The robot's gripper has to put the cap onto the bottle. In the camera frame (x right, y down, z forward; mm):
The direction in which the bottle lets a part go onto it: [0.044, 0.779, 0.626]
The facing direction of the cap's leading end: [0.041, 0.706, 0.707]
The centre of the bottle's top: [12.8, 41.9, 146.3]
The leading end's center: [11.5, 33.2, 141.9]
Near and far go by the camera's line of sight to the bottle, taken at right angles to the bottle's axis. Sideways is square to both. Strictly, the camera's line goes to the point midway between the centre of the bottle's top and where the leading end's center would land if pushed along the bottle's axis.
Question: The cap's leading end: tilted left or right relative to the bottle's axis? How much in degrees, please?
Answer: 1 degree left

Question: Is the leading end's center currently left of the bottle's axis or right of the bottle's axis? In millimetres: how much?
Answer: 1.0 mm left

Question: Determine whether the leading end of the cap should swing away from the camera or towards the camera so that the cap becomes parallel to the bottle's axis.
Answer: towards

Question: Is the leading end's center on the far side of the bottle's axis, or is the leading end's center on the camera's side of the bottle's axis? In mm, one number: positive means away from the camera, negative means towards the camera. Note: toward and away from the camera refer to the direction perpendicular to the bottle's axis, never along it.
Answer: 2.0
